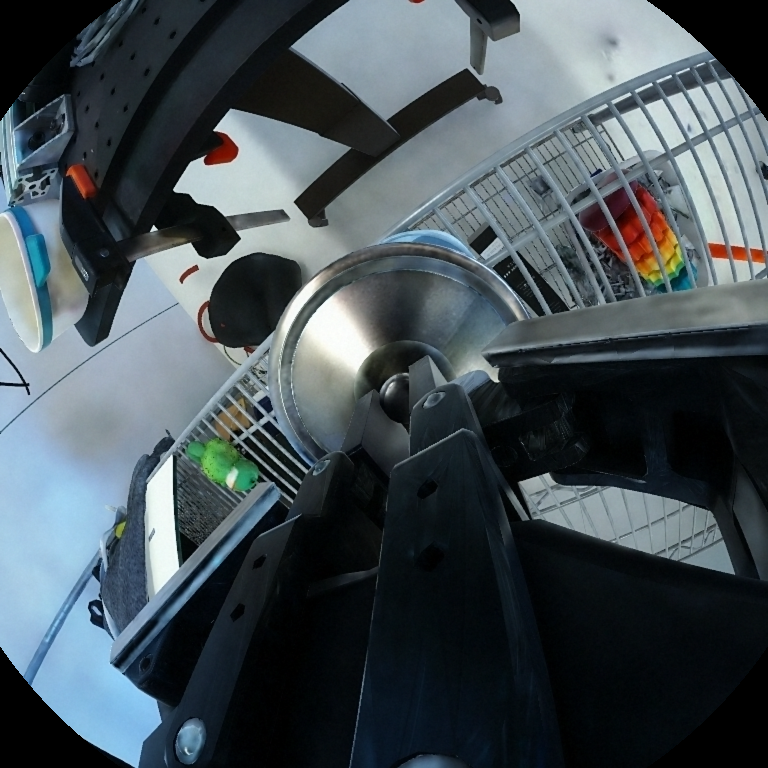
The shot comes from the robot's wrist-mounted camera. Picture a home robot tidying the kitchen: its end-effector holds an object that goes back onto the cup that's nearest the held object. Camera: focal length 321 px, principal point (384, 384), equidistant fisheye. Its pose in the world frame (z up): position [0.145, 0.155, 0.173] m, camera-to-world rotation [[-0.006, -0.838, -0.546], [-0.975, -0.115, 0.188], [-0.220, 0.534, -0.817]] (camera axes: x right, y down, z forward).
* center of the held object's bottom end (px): (405, 386)
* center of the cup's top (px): (419, 301)
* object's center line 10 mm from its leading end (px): (406, 398)
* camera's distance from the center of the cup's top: 11.3 cm
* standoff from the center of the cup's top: 13 mm
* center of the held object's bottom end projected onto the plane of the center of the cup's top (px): (411, 368)
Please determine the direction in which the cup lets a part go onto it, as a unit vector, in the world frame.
[0.00, 0.00, -1.00]
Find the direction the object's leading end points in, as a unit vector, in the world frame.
[-0.21, 0.17, -0.96]
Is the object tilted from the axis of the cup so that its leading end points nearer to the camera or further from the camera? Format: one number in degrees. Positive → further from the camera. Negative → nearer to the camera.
+14.5
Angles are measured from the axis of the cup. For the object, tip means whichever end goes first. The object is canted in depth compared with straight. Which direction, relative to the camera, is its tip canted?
Away from the camera
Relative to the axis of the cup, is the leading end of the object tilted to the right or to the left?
left
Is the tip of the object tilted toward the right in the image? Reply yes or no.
no
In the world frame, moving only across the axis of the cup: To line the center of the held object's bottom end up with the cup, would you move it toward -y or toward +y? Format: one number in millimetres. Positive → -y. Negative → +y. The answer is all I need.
+2
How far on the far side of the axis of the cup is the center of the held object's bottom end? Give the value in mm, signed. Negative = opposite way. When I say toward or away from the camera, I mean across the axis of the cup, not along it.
+27
